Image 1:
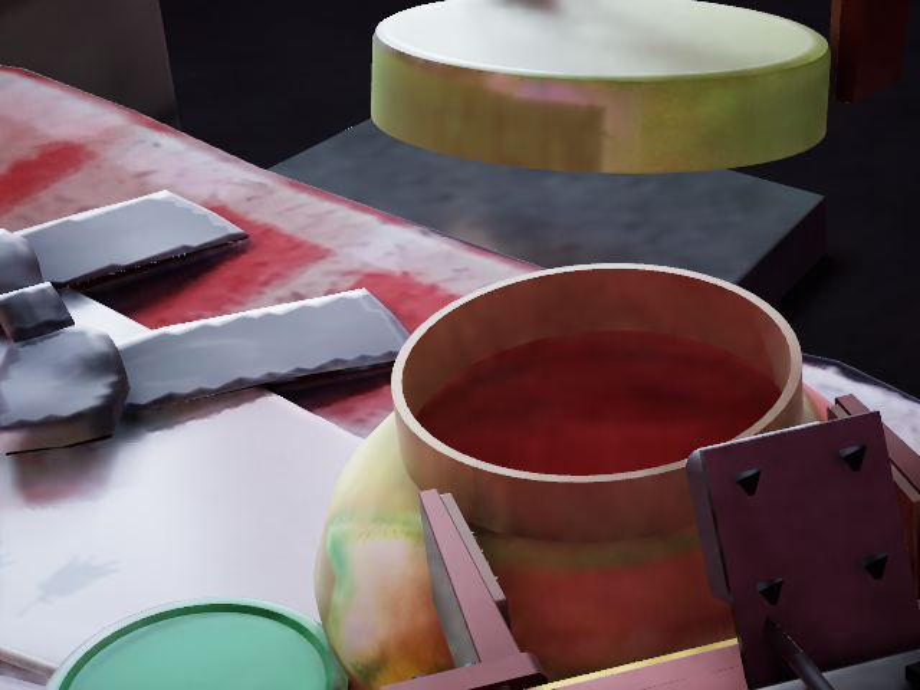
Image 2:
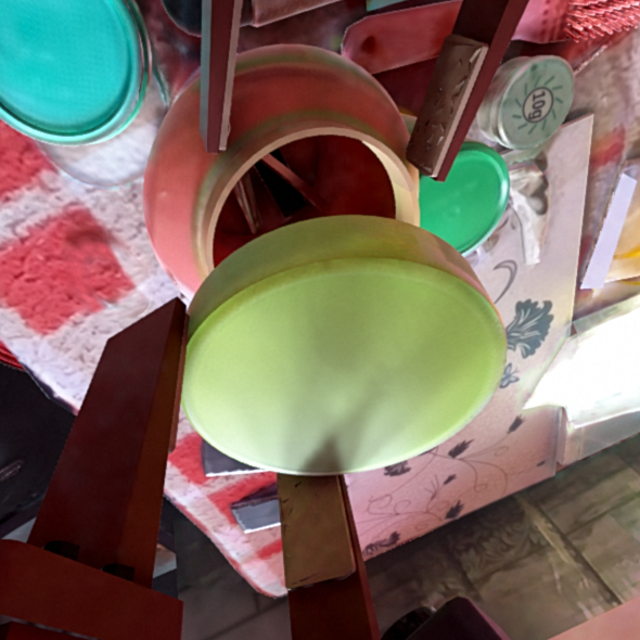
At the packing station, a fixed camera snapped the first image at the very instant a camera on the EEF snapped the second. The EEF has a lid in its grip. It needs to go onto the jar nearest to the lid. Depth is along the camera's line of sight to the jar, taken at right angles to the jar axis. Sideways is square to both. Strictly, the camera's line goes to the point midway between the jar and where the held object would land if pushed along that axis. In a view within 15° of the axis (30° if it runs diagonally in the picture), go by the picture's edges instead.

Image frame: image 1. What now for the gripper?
Swing the lid's rear end 6.3° left and 13.1° towards the camera, pivoting on its leading end. Move the lid 3.8 mm left and 14.6 mm towards the camera. Then slide it straight on.
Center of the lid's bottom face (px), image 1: x=597, y=117
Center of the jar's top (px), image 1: x=595, y=364
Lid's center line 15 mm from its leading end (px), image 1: x=600, y=38
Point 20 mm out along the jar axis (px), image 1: x=588, y=273
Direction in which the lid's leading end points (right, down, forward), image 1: [-0.02, 0.95, 0.31]
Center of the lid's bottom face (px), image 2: x=331, y=351
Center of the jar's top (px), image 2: x=317, y=249
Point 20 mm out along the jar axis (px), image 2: x=336, y=273
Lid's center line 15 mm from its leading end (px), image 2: x=338, y=391
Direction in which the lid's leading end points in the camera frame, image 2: [-0.03, -0.70, 0.71]
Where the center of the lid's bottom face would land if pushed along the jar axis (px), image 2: x=289, y=281
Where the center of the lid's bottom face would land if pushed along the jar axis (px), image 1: x=611, y=323
